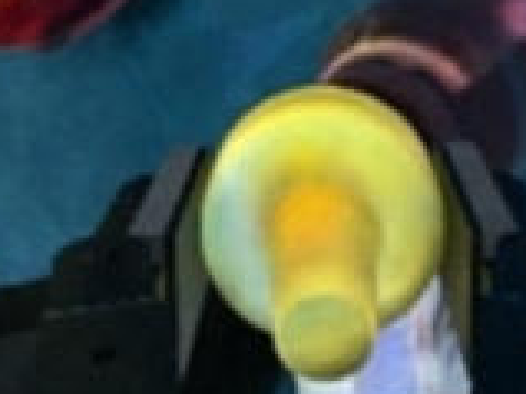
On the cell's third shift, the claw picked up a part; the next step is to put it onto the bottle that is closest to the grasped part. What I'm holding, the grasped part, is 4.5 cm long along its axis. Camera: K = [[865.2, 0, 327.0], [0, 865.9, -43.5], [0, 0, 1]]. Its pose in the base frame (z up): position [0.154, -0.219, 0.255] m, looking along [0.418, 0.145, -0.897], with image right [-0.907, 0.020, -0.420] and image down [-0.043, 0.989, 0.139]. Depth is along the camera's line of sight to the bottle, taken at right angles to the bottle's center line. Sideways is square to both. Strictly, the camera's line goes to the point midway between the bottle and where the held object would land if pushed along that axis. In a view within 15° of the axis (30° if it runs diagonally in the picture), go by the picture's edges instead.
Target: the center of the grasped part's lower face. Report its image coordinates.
[322, 195]
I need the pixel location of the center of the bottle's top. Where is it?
[362, 160]
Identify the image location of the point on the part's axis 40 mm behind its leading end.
[325, 319]
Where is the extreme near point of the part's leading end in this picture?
[396, 112]
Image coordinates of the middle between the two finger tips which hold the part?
[322, 210]
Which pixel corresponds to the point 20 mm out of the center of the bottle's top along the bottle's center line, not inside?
[318, 200]
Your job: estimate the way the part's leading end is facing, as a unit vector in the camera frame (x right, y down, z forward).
[-0.01, -0.14, 0.99]
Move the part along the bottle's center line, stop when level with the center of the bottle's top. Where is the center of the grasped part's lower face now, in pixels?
[360, 160]
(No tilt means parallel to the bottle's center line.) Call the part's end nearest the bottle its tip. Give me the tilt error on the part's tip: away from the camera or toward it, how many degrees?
Away from the camera, 19°
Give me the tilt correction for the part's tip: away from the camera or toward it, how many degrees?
Toward the camera, 19°
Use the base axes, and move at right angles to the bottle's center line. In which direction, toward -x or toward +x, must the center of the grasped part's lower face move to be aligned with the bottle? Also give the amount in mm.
0 mm
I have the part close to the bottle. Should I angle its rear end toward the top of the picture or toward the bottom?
Top
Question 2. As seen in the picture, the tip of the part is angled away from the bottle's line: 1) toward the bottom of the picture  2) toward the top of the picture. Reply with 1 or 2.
2
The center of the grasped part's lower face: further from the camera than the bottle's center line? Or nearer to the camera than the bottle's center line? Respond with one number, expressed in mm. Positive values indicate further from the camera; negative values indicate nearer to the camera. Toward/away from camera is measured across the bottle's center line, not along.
0
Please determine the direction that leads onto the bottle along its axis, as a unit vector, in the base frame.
[0.00, 0.00, -1.00]
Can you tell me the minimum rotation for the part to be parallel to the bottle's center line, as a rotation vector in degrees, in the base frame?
[0, 26, 0]
